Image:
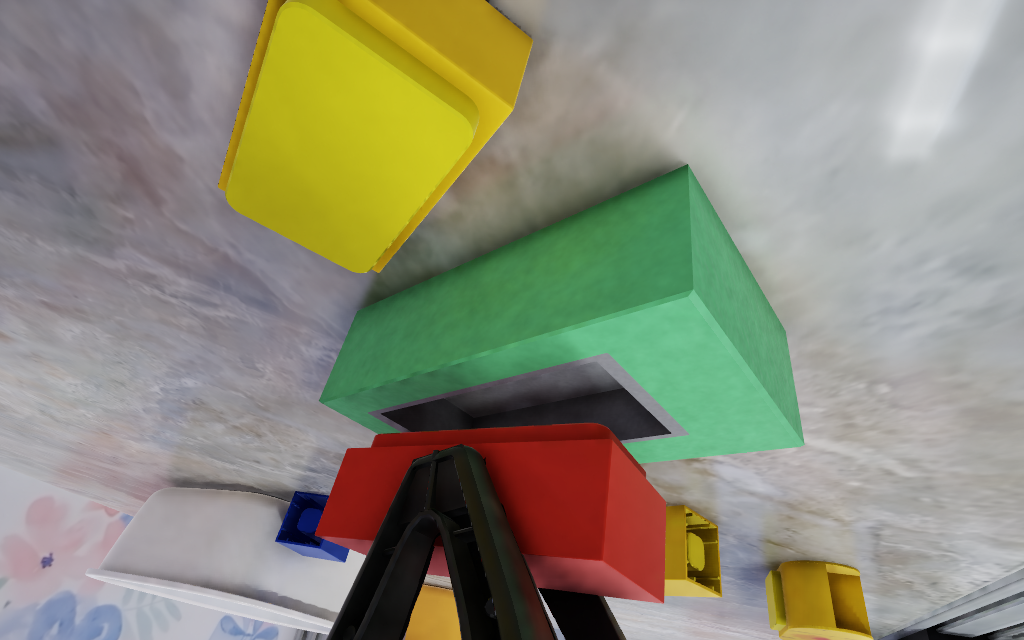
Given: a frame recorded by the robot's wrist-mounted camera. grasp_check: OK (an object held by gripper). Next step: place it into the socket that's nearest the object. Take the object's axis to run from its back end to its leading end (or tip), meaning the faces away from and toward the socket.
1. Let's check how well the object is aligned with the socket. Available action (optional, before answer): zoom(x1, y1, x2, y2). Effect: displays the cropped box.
zoom(270, 90, 820, 640)
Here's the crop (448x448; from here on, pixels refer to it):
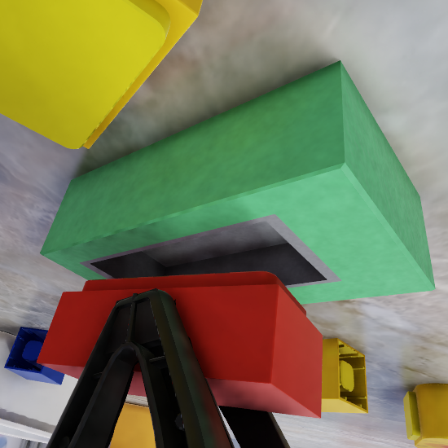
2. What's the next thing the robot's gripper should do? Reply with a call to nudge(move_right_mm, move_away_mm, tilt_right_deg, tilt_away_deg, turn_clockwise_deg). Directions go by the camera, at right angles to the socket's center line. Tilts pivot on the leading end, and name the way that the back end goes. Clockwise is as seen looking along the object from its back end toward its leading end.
nudge(1.5, 4.2, 1, -1, -9)
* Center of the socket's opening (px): [199, 271]
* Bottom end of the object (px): [189, 296]
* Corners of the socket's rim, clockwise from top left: [89, 263], [265, 220], [327, 279], [157, 302]
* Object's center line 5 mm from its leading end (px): [186, 313]
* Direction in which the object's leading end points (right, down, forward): [0.18, -0.81, 0.56]
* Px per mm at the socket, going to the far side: 1.4
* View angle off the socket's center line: 66 degrees
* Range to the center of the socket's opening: 12.8 cm
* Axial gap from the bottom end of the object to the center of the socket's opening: 10 mm
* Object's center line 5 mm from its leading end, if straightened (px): [186, 313]
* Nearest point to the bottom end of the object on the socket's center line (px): [194, 302]
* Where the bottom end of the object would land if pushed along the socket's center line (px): [195, 264]
